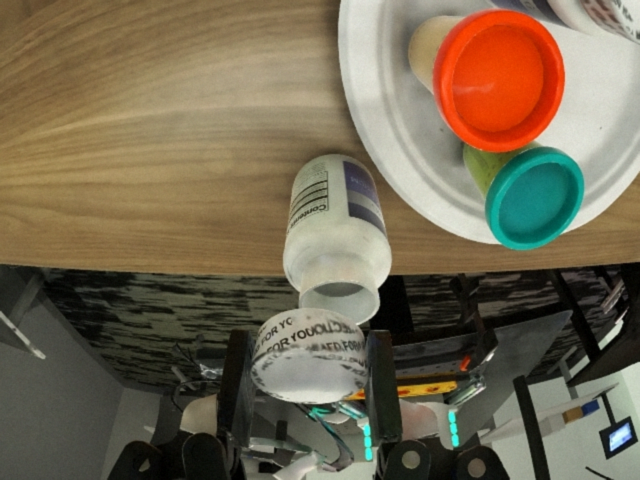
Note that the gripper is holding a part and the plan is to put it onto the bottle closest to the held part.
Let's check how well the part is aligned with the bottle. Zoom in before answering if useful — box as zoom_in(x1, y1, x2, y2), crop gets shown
zoom_in(200, 240, 420, 460)
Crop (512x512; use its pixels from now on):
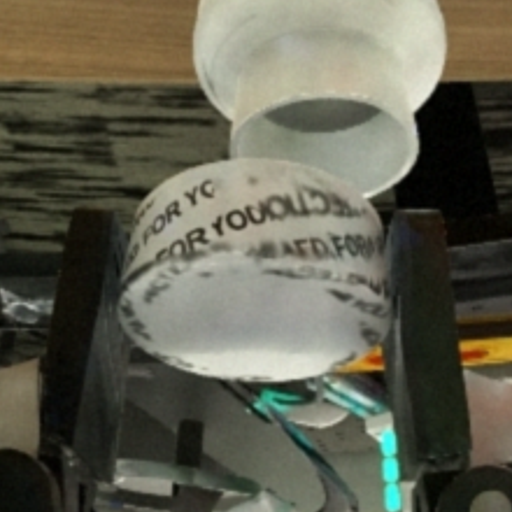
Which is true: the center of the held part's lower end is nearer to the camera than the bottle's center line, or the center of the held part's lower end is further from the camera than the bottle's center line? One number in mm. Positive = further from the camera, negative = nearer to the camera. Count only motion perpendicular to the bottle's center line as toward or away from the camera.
3.7
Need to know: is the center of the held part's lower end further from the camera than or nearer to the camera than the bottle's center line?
further
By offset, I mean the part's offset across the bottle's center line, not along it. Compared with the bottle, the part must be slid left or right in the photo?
Right
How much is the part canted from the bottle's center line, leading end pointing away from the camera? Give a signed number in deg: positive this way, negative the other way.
5
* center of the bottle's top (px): [324, 155]
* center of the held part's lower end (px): [258, 232]
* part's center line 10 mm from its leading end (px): [255, 286]
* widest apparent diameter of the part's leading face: 244 px
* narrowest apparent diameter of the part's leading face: 140 px
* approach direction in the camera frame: [0.01, -0.66, 0.75]
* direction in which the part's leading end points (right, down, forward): [0.02, -0.59, 0.80]
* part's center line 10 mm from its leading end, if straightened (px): [256, 289]
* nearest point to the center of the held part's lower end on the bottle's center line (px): [326, 220]
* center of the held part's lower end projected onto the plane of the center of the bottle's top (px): [259, 168]
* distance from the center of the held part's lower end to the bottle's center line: 11.1 mm
